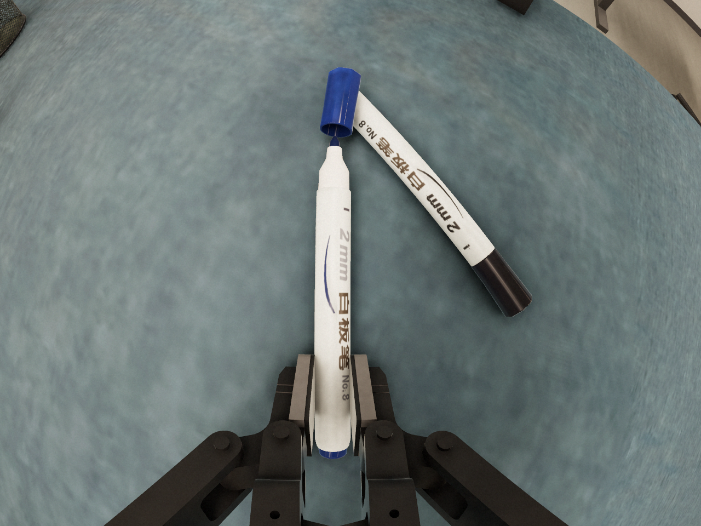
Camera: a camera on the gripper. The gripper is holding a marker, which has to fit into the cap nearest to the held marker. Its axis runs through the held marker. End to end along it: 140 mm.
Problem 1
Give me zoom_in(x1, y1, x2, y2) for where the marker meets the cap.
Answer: zoom_in(280, 110, 380, 210)
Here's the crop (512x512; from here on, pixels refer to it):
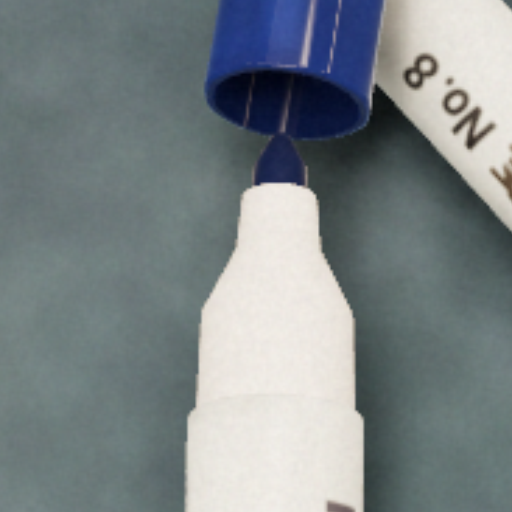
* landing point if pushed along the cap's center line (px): x=285, y=106
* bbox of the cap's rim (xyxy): [213, 70, 360, 137]
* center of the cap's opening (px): x=286, y=105
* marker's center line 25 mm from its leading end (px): x=275, y=406
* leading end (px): x=280, y=136

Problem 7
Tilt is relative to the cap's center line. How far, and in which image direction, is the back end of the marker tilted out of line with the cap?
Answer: 7° to the right
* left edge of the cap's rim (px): x=212, y=94
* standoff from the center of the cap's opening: 3.0 mm
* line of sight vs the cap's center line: 64 degrees
